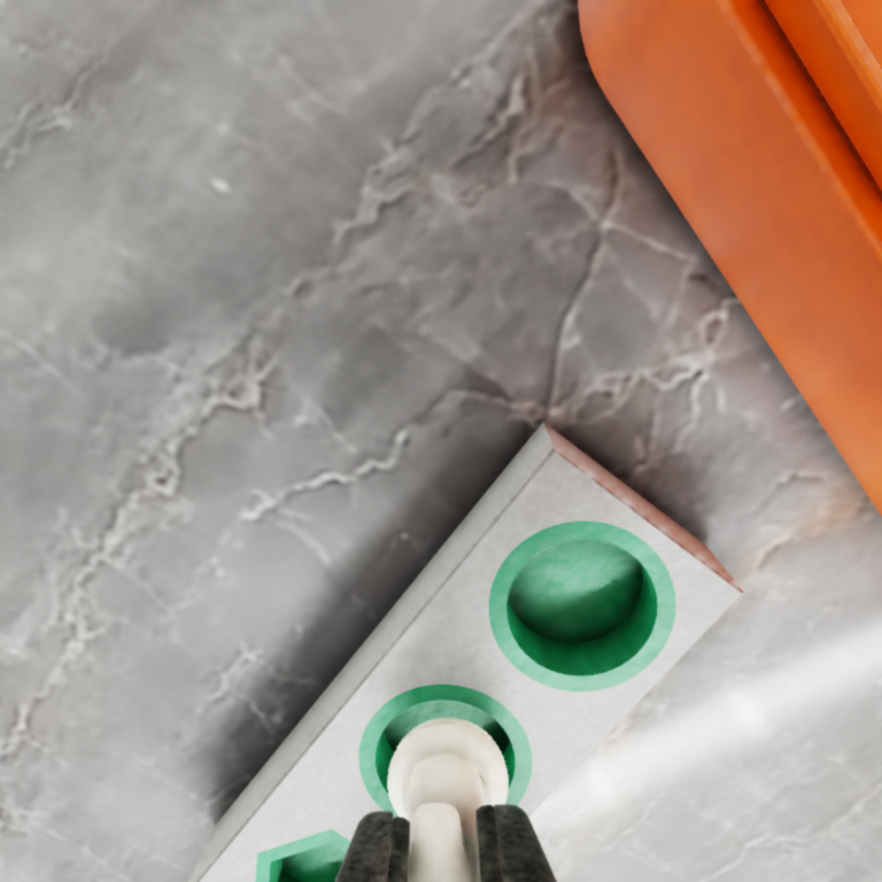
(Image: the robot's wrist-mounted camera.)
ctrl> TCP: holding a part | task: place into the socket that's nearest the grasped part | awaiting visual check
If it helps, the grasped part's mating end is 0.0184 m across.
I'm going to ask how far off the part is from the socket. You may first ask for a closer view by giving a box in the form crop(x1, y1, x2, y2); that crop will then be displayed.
crop(200, 442, 640, 882)
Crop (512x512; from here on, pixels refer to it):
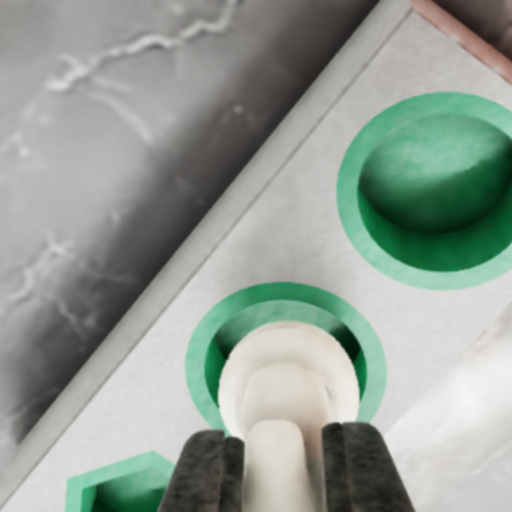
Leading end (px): (289, 377)
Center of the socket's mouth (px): (285, 372)
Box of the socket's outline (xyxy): [204, 300, 366, 441]
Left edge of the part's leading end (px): (224, 371)
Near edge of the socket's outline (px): (290, 300)
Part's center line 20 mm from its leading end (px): (283, 485)
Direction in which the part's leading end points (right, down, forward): [0.04, -0.16, 0.99]
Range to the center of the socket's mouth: 13.4 cm
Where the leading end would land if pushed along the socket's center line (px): (291, 342)
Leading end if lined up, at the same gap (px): (282, 408)

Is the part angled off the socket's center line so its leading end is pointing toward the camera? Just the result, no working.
No

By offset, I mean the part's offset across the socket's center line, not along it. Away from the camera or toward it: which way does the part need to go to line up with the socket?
away

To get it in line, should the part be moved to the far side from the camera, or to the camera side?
To the far side from the camera, 5 mm.
